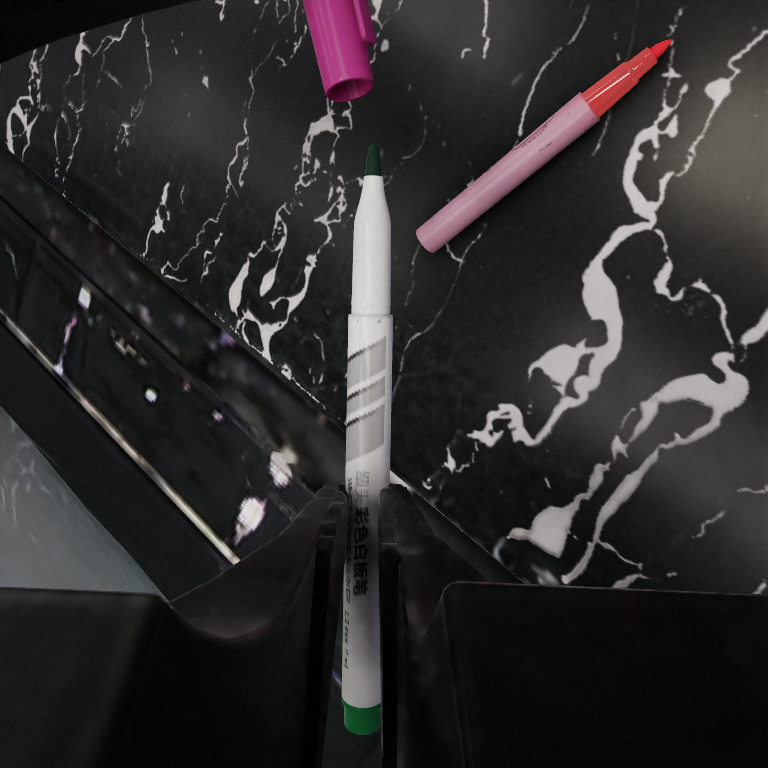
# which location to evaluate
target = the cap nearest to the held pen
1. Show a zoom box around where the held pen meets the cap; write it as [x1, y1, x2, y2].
[250, 30, 510, 290]
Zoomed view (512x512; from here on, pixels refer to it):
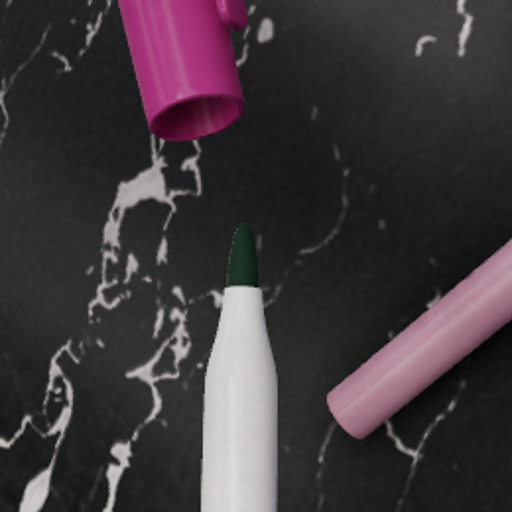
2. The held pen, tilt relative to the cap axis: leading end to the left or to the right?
Right
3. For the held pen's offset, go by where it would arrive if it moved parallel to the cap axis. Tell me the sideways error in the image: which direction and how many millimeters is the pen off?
Right, 2.4 mm
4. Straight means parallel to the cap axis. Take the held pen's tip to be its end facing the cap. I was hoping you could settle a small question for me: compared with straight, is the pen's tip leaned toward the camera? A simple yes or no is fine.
Yes
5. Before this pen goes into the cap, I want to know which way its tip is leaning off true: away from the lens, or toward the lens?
Toward the lens
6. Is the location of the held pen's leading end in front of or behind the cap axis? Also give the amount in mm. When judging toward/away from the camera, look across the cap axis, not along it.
In front, 2.4 mm
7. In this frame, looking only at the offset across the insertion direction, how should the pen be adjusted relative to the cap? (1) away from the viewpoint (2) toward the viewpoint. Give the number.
1
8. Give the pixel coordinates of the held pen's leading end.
[244, 223]
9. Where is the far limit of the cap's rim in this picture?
[201, 136]
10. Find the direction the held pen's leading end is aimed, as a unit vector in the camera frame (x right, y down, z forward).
[0.02, -0.99, -0.16]
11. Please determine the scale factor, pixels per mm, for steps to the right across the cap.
9.2
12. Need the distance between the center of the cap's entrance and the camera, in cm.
15.1 cm
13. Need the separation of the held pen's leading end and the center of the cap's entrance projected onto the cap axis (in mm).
13.1 mm
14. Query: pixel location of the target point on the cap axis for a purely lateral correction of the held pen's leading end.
[224, 236]
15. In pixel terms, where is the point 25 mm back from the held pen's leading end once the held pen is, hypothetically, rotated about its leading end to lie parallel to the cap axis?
[296, 450]
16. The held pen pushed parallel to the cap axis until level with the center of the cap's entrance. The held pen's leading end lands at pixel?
[216, 103]
